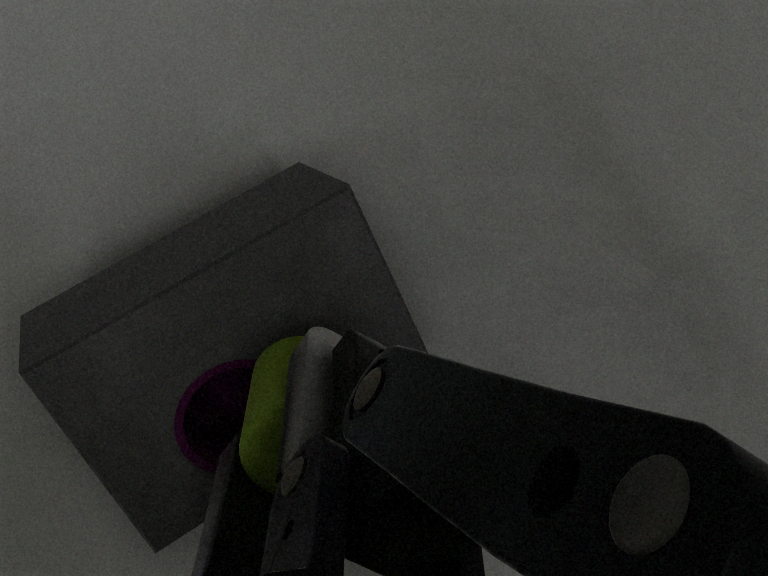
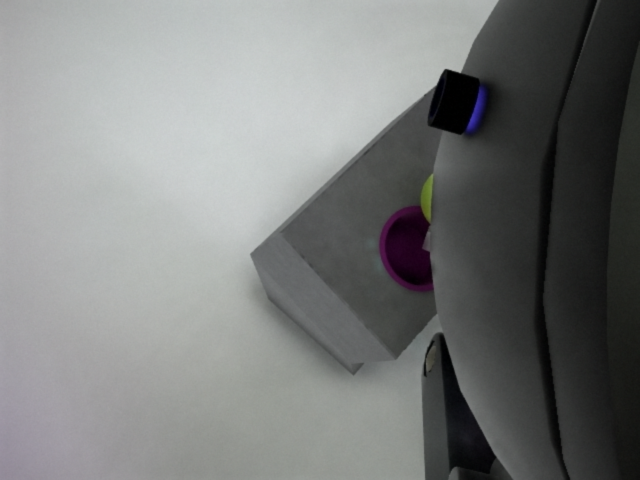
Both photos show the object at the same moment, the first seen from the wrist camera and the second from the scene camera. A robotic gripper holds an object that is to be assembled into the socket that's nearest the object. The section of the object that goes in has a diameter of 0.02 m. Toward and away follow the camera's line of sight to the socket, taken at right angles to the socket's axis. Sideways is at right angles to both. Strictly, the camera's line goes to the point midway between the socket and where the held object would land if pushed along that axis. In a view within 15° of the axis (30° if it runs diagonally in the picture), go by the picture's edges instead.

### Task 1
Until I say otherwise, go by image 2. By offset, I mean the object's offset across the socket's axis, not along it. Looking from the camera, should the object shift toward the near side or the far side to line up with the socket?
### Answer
Near side

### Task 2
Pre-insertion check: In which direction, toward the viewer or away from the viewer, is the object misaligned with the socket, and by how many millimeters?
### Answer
Away from the viewer, 12 mm

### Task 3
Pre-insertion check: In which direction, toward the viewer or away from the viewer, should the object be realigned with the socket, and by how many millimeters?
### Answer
Toward the viewer, 12 mm

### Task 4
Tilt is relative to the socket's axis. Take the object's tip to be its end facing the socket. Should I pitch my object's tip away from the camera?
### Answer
No.

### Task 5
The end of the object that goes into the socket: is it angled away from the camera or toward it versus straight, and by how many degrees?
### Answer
Away from the camera, 22°

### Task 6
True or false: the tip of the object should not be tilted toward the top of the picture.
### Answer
True

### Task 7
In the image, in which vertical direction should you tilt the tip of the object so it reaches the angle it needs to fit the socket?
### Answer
Down

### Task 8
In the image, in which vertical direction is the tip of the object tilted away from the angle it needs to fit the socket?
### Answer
Up

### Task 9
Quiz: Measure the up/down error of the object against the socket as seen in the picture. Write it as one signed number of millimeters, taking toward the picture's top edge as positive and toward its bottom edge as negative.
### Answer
+9 mm
